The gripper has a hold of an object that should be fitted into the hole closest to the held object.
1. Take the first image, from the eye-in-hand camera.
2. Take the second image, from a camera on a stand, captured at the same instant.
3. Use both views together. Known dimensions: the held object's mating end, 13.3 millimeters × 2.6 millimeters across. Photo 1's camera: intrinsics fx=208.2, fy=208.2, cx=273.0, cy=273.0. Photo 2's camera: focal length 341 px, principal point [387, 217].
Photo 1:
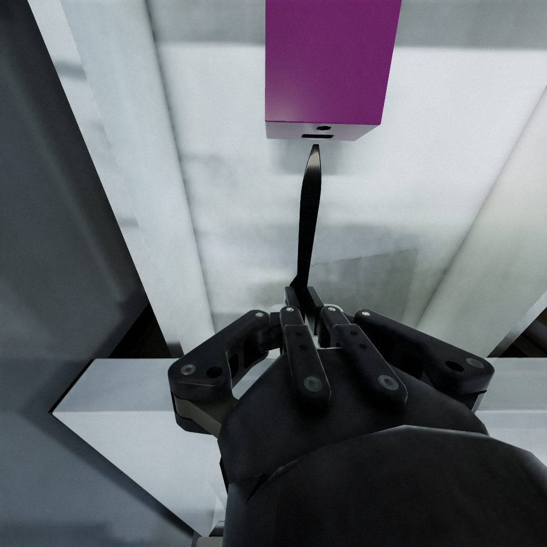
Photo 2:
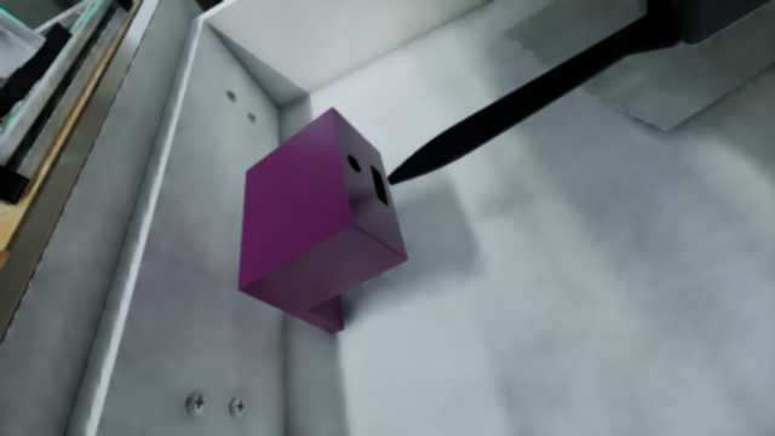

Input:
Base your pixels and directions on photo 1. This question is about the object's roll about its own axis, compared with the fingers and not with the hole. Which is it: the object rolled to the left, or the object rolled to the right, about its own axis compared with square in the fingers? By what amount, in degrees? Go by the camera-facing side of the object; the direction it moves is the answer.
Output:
Left, 10°
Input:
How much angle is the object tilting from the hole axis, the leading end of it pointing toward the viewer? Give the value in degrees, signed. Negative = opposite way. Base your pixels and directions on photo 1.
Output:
-1
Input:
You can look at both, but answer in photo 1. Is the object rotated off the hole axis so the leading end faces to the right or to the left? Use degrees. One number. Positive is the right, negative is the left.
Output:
1
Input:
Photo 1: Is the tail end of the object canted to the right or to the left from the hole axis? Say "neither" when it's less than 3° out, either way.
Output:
neither
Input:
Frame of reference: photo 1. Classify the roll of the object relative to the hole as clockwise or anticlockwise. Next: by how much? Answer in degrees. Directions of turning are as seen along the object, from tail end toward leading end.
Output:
Anticlockwise, 8°
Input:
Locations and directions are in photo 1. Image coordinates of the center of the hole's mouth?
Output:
[317, 136]
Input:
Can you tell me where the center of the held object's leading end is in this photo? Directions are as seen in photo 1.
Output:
[315, 144]
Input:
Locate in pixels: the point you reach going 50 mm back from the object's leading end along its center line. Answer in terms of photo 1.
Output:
[308, 224]
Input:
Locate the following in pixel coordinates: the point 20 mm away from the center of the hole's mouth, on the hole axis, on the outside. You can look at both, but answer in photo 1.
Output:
[314, 171]
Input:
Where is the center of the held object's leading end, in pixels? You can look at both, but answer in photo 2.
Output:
[388, 181]
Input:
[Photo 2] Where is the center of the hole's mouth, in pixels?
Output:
[379, 185]
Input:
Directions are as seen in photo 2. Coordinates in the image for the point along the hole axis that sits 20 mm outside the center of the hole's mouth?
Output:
[420, 160]
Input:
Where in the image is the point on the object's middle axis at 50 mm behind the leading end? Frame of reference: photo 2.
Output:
[504, 112]
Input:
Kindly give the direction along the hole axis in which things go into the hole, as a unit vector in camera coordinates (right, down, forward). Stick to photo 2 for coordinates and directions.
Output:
[-0.82, 0.46, 0.35]
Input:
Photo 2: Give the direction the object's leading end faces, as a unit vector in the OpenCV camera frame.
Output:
[-0.81, 0.45, 0.38]
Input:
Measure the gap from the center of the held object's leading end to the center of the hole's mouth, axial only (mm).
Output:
4.3 mm
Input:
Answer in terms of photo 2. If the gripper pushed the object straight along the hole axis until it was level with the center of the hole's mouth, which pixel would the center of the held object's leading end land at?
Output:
[380, 186]
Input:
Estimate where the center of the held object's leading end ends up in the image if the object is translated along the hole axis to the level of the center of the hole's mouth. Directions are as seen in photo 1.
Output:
[316, 136]
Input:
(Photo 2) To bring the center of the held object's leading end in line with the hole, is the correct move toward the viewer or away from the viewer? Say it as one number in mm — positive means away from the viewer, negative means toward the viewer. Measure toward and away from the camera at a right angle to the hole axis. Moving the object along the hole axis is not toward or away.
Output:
-0.1
